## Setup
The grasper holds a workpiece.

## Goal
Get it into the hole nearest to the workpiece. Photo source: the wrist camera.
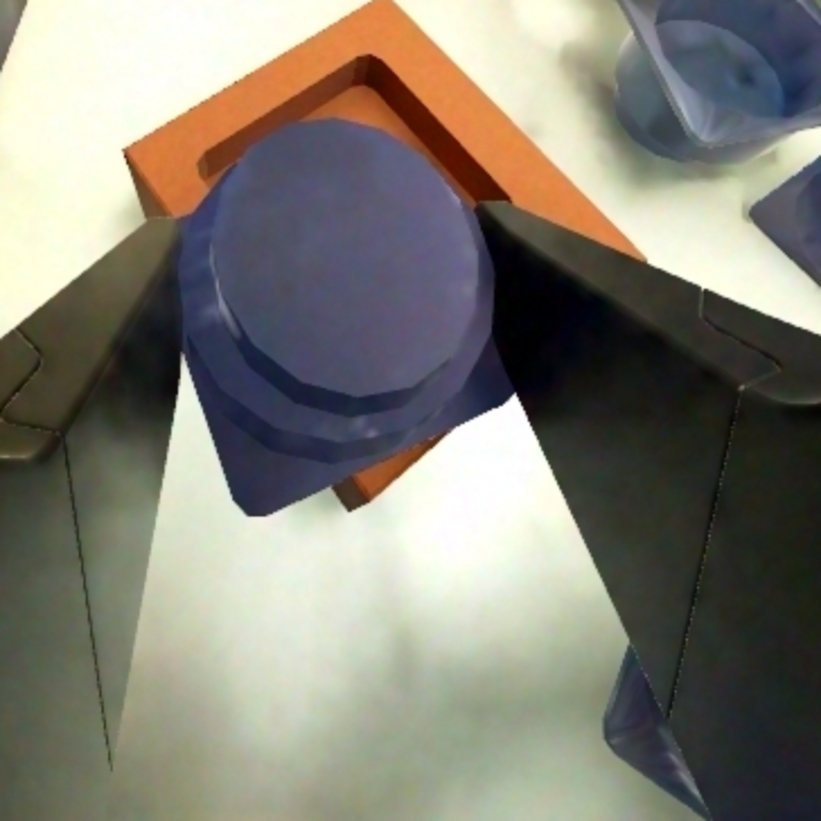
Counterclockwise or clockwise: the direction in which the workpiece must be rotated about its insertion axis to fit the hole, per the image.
counterclockwise
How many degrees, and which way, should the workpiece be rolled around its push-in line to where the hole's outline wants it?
13.9° counterclockwise.
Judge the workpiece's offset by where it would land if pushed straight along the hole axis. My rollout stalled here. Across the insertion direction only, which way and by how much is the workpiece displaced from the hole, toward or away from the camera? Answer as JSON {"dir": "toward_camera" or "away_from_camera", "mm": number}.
{"dir": "toward_camera", "mm": 27.9}
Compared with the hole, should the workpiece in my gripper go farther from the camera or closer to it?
It should go farther from the camera.
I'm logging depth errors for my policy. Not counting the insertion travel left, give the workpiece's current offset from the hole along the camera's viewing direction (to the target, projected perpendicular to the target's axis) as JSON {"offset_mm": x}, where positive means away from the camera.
{"offset_mm": -27.9}
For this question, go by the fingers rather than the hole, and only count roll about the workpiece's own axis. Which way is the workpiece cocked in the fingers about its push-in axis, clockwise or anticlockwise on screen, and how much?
anticlockwise, 18.8°
